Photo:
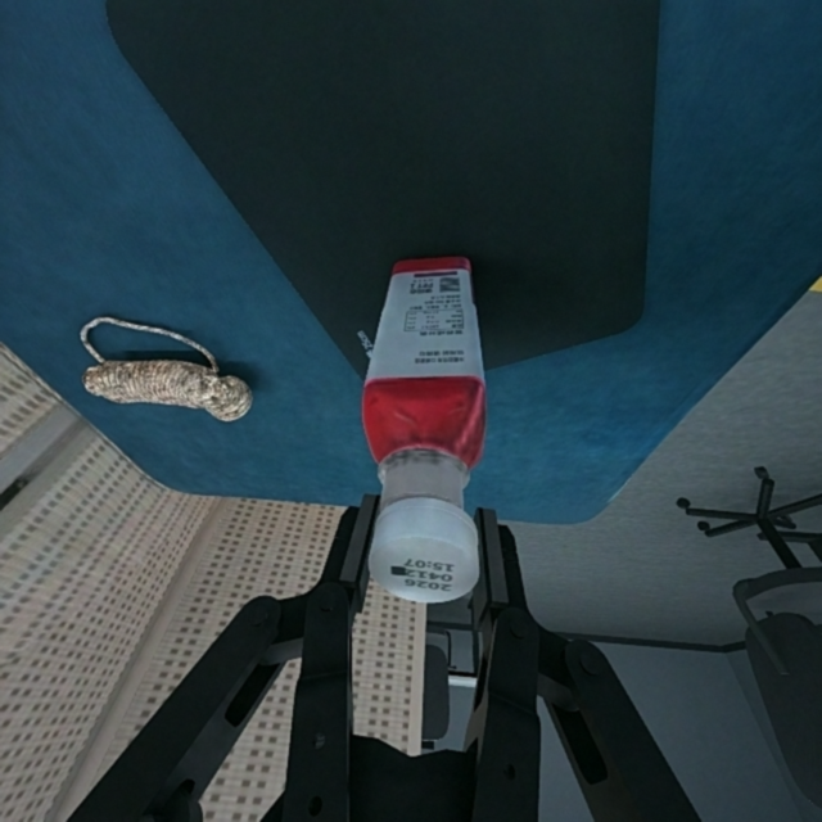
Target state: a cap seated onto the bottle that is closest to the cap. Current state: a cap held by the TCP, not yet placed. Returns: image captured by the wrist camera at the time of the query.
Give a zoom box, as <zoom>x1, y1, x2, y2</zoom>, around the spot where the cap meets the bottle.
<zoom>320, 460, 500, 640</zoom>
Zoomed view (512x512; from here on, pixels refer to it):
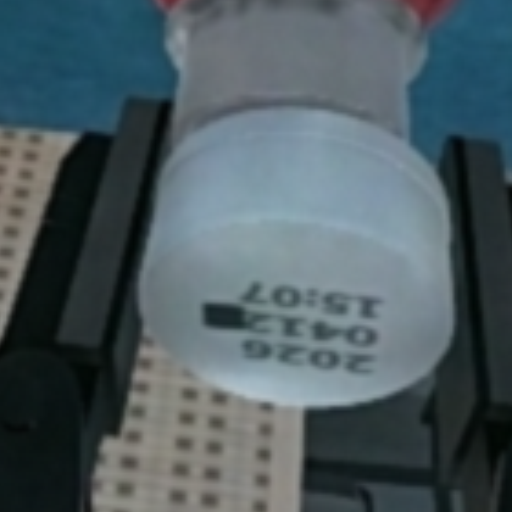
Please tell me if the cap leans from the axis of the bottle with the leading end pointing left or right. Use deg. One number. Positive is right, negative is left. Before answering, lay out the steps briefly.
Leading end at (301, 208)
10 mm back along its center line: (296, 274)
If it were straight, that would be at (297, 284)
The difference has a component of 1.7 px left
At about 7.69 px/mm, that's 1.7 / 7.69 = 0.2 mm
Its rear end leans asin(0.2 / 10) = 1° that way, so its leading end points right
Answer: +1
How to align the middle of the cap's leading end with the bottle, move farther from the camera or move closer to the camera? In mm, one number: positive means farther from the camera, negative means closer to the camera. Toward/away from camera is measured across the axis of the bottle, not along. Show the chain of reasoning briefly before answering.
Leading end at (301, 208), bottle at (289, 153)
Gap along the axis ≈ 6.8 mm
Pushed straight on, it lands at (303, 162)
Its miss has a component of 7.9 px farther from the camera
Scale that way ≈ 3.1 px/mm
Offset = 7.9 / 3.1 = 2.5 mm
Answer: -2.5
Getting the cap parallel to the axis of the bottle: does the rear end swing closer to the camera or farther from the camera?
farther
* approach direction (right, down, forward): [0.08, -0.73, 0.67]
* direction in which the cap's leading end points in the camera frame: [0.10, -0.53, 0.84]
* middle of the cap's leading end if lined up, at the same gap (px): (286, 200)
